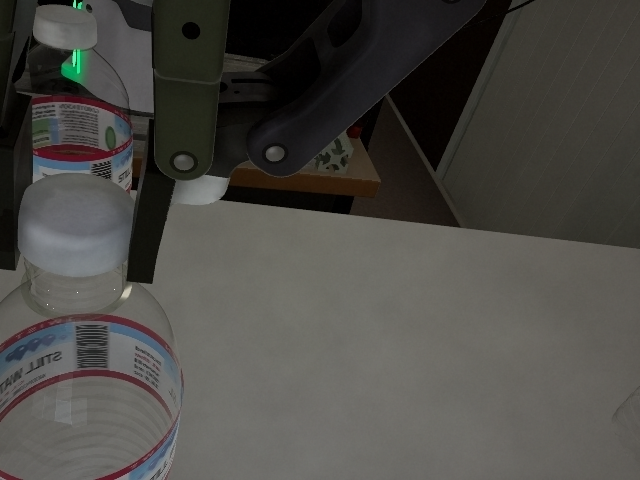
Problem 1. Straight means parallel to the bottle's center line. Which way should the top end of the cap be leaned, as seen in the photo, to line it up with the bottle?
Left

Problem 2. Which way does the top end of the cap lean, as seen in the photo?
Right

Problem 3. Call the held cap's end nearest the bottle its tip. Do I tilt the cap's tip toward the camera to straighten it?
Yes.

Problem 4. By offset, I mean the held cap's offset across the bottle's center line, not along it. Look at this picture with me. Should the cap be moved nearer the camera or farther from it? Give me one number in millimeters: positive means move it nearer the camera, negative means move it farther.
+2 mm

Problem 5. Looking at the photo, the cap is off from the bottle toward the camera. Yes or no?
No

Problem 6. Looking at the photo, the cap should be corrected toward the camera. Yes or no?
Yes
